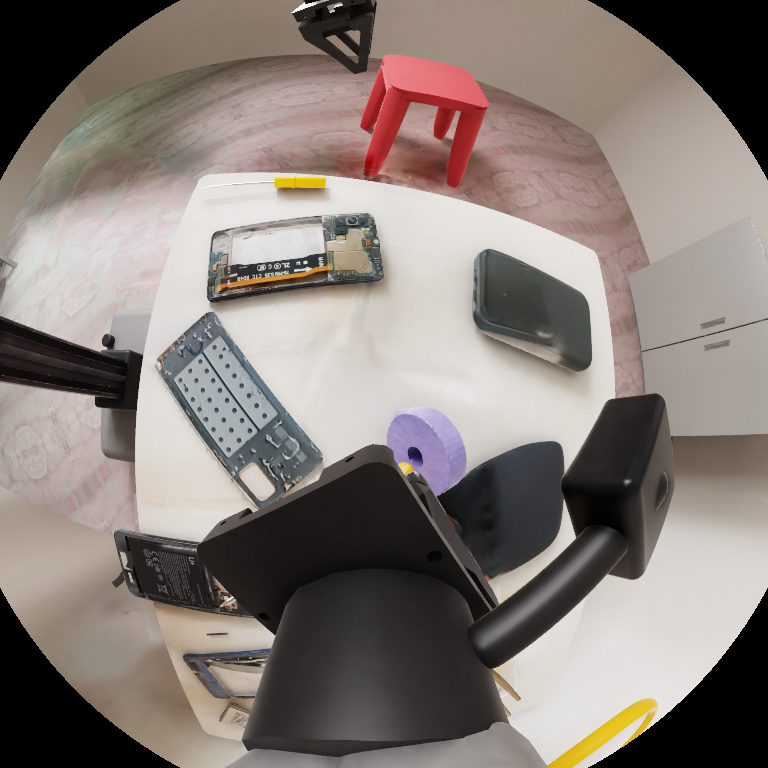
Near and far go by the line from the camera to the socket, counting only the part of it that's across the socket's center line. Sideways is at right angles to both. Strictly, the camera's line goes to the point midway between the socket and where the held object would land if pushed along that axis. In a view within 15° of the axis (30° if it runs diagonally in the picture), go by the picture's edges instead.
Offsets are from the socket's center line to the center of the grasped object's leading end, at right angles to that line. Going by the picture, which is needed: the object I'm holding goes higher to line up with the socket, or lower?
higher
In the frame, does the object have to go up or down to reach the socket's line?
It has to go up in the frame.
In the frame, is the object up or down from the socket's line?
It's down from the line in the frame.
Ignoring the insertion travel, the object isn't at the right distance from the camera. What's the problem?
It's too far from the camera.
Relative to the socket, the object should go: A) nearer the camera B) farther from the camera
A
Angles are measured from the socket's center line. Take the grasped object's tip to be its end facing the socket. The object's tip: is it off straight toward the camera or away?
Toward, by 10°.
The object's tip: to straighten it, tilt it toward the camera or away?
Away, by 10°.
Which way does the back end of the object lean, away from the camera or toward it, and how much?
Away from the camera, 10 degrees.
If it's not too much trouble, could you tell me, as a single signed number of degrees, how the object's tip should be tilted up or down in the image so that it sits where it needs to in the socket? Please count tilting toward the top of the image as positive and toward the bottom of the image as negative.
-13°
